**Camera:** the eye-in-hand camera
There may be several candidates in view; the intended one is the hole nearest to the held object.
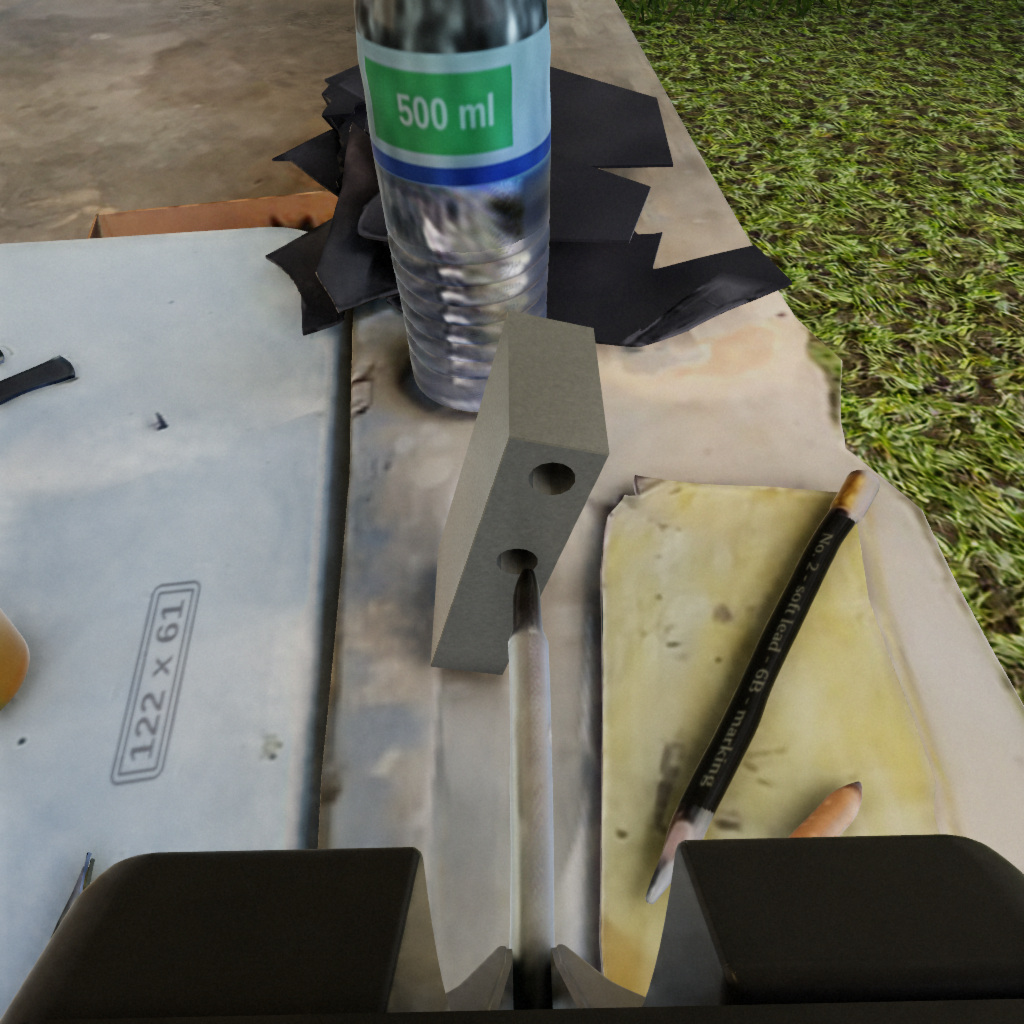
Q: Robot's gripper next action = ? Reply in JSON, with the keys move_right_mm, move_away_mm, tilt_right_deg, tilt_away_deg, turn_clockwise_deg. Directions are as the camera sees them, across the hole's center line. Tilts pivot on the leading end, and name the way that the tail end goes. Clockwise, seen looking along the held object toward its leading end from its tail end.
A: {"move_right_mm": -2.9, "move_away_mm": -2.2, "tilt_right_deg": 1, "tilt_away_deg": 4, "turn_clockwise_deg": 0}
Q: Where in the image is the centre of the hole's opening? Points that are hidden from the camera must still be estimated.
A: (516, 561)
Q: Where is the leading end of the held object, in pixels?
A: (527, 571)
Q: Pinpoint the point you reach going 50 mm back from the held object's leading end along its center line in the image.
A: (528, 743)
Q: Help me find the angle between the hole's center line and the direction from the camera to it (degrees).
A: 53°
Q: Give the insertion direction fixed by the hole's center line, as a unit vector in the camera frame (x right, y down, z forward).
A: [-0.01, -0.76, 0.66]
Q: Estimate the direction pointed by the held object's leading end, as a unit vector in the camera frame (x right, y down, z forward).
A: [0.01, -0.71, 0.70]
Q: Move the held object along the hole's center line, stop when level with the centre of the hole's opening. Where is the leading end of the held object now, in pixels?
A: (527, 566)
